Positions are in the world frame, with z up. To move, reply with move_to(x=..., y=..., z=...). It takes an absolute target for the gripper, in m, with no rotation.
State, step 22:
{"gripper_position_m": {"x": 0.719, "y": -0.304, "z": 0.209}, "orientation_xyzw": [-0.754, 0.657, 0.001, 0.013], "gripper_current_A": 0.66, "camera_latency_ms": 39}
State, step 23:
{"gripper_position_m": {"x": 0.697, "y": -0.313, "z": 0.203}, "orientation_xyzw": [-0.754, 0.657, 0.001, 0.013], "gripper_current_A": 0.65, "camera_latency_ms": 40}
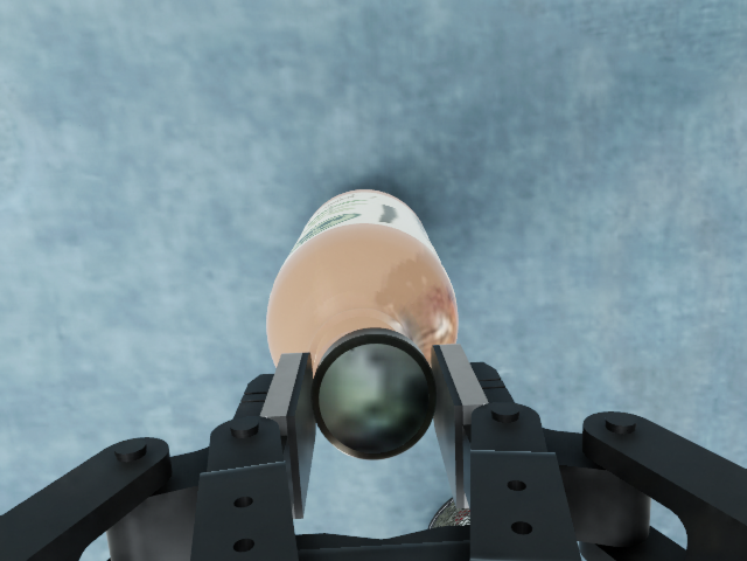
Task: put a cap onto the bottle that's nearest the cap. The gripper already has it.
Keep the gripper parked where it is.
move_to(x=0.697, y=-0.313, z=0.203)
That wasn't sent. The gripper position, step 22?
{"x": 0.719, "y": -0.304, "z": 0.209}
